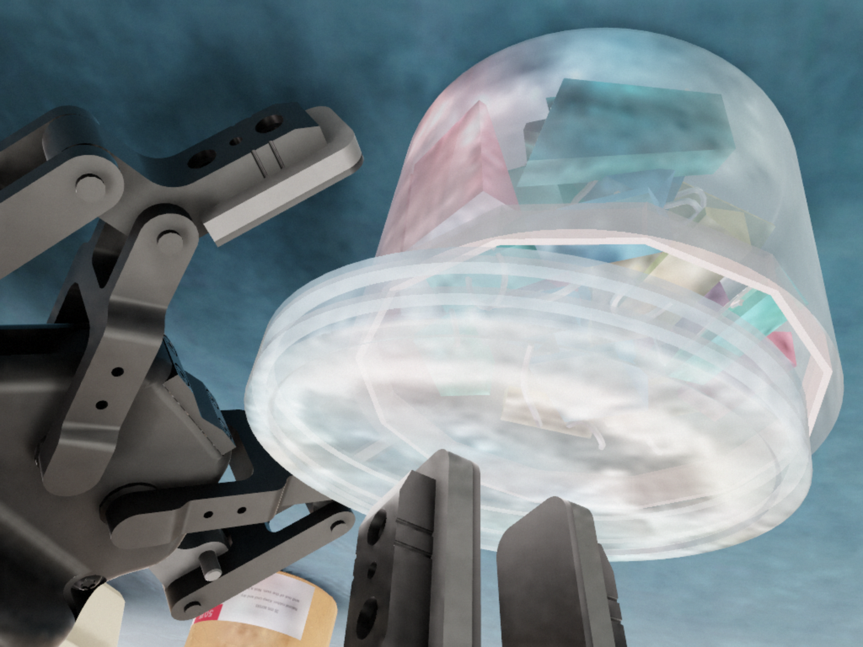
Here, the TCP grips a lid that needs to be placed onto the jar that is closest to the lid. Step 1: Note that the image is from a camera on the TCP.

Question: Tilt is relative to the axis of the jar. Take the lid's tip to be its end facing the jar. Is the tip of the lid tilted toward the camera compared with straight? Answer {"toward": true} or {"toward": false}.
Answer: {"toward": true}
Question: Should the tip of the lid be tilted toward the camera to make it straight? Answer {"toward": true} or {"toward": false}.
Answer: {"toward": false}
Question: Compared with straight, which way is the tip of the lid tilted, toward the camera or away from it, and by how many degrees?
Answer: Toward the camera, 7°
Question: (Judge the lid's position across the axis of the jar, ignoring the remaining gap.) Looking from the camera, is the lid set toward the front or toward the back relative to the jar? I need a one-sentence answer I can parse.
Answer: It is set toward the front.
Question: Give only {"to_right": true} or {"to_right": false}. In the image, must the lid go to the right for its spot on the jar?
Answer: {"to_right": true}
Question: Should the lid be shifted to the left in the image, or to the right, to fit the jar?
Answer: It should be shifted to the right.
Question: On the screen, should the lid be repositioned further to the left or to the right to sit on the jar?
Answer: It should be repositioned further to the right.
